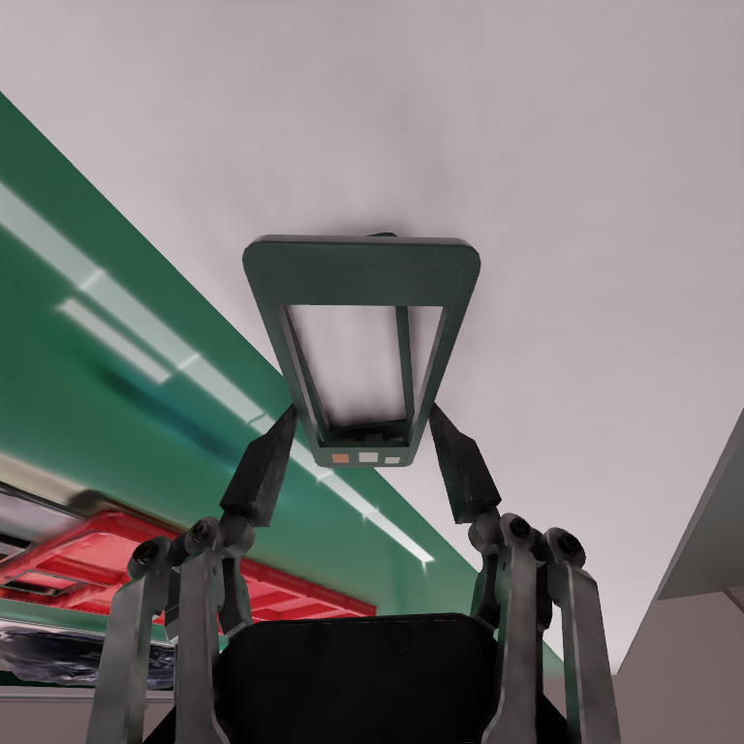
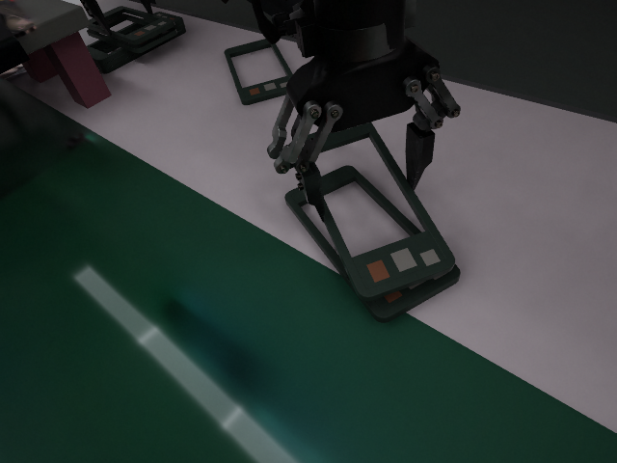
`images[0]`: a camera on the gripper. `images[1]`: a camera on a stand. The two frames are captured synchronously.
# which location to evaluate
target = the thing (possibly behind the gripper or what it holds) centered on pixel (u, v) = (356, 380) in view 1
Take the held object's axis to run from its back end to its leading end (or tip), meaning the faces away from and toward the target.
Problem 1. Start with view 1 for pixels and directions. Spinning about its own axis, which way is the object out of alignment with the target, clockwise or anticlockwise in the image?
It's out clockwise.
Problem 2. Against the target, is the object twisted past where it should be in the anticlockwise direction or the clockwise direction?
clockwise
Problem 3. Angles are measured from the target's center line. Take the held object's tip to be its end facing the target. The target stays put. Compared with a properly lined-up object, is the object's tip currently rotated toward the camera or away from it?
The tip is rotated 12° toward the camera.
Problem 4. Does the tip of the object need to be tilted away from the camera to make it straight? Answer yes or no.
yes
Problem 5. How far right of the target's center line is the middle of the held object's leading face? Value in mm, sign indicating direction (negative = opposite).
5.4
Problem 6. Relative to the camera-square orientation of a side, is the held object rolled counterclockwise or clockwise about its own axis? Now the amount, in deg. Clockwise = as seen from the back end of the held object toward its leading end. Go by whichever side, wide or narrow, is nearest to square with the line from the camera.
Counterclockwise, 1°
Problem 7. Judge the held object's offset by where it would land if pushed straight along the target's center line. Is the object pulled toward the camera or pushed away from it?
pulled
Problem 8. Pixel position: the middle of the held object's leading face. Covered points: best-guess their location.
[364, 397]
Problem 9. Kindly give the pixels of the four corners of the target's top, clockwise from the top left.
[246, 256], [403, 227], [418, 450], [331, 460]
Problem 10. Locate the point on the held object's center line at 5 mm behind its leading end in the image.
[364, 404]
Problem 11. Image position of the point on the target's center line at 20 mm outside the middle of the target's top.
[355, 399]
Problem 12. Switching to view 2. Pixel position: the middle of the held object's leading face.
[364, 200]
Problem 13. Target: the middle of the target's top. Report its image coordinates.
[362, 228]
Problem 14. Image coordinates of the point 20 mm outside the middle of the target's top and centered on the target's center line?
[361, 212]
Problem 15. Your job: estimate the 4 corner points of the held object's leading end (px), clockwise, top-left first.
[289, 145], [367, 120], [458, 268], [361, 304]
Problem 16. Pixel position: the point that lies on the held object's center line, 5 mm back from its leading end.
[364, 197]
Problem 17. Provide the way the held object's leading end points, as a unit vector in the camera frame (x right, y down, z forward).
[0.08, 0.52, 0.85]
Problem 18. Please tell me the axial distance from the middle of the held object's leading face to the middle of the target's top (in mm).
25.5 mm
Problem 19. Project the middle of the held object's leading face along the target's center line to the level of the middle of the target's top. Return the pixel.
[365, 221]
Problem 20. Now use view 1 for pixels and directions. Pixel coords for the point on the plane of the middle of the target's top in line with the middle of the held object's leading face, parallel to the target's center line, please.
[364, 372]
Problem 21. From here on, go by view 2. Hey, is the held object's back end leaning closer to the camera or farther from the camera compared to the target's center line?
Closer
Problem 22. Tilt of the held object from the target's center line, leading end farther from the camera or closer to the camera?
Farther
